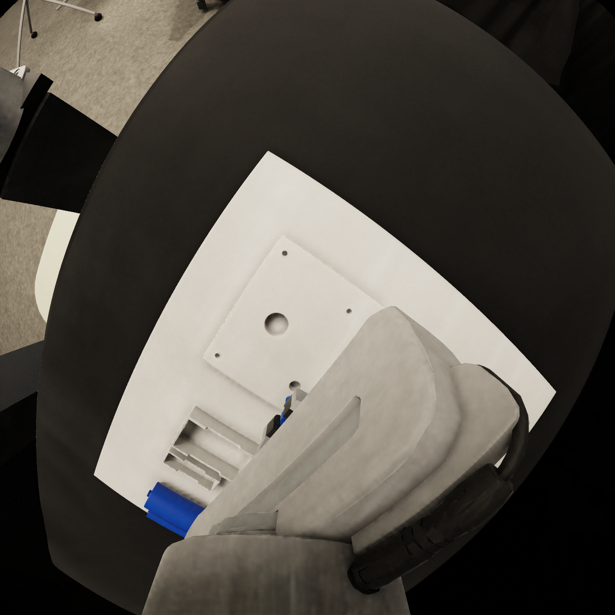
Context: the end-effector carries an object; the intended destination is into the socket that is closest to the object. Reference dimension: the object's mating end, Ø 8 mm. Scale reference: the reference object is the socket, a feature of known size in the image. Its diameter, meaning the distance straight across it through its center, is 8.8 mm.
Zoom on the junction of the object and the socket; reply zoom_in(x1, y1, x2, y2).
zoom_in(250, 340, 350, 440)
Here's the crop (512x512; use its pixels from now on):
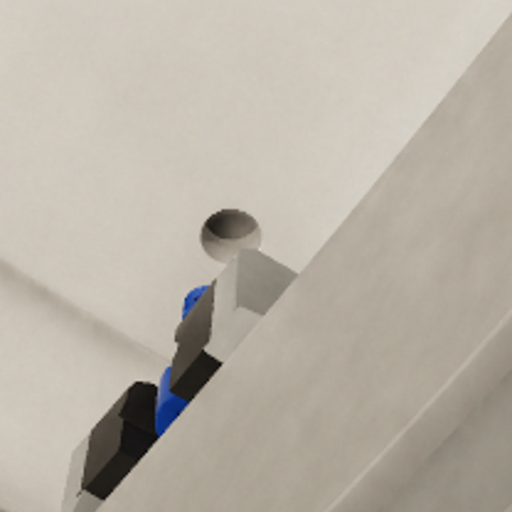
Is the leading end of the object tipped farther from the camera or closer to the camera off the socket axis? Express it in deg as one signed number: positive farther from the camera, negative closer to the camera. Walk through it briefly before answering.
If it were straight, the object would be seen about 26° from end-on
It's seen about 33° from end-on
Its tail end leans 33 - 26 = 7° farther from the camera, so its leading end points closer to the camera
Final answer: -7
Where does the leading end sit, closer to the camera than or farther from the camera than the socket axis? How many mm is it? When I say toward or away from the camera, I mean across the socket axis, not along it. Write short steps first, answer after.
Leading end at (211, 307), socket at (231, 237)
Gap along the axis ≈ 9.3 mm
Pushed straight in, it lands at (212, 280)
Its miss has a component of 43.2 px farther from the camera
Scale that way ≈ 6.06 px/mm
Offset = 43.2 / 6.06 = 7.1 mm
Final answer: farther, 7.1 mm
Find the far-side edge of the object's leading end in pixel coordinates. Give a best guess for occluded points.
(210, 330)
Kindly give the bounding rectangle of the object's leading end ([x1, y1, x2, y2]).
[183, 284, 239, 330]
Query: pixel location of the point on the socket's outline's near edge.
(232, 210)
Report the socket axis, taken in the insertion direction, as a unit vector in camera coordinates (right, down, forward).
[-0.03, -0.14, 0.99]
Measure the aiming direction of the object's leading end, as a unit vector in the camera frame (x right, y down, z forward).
[-0.02, -0.26, 0.97]
